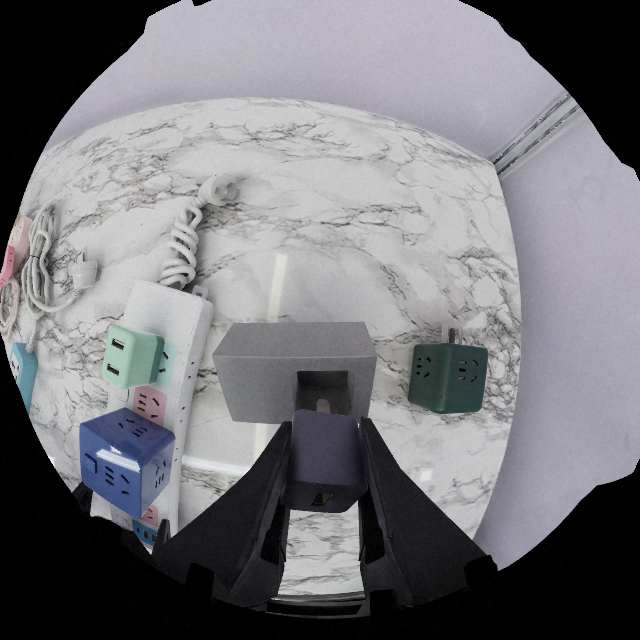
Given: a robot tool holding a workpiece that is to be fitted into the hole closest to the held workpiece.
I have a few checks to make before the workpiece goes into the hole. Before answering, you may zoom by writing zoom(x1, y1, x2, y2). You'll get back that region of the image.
zoom(200, 350, 400, 550)
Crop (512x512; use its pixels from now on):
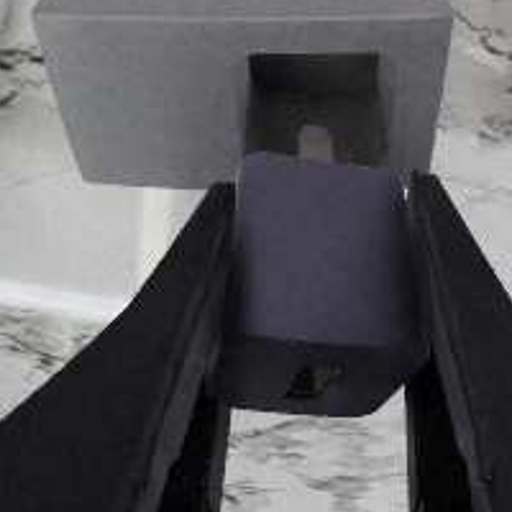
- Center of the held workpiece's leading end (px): (306, 150)
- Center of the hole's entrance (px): (315, 117)
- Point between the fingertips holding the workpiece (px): (312, 208)
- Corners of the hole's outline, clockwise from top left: (230, 53), (399, 51), (388, 169), (242, 171)
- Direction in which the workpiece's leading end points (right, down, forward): [-0.01, -0.42, 0.91]
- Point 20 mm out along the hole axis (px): (317, 191)
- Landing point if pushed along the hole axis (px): (306, 119)
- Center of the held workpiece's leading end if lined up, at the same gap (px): (316, 148)
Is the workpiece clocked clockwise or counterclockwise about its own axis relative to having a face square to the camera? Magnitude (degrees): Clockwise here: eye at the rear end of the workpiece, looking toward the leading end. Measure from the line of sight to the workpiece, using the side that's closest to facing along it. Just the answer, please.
Clockwise, 14°
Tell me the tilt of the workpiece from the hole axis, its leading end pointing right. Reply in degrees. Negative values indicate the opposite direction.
0
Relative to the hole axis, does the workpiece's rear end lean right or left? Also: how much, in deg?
0°
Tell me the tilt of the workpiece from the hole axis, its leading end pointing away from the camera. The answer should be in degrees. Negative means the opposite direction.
0
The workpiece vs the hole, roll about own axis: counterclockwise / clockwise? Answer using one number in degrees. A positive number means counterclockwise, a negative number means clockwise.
-15
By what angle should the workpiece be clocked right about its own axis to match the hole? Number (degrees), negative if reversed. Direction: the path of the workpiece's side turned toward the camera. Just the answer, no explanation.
-15
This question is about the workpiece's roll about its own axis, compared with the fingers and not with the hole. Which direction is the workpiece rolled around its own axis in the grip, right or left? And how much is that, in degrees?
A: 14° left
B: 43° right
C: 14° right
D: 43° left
C
